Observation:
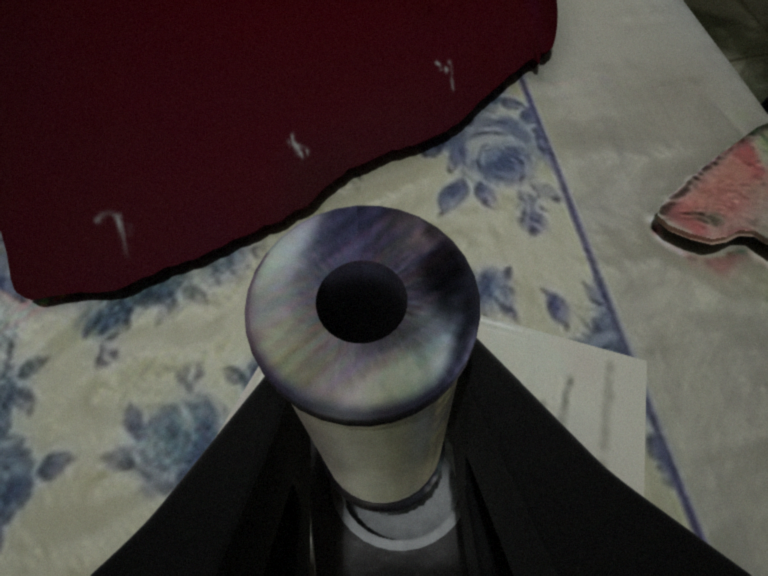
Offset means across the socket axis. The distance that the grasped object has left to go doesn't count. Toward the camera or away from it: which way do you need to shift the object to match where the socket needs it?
Toward
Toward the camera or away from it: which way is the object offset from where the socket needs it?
Away
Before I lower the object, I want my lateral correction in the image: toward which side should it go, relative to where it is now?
The right.
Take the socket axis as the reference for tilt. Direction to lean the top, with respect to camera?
Away from the camera.
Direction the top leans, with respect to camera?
Toward the camera.
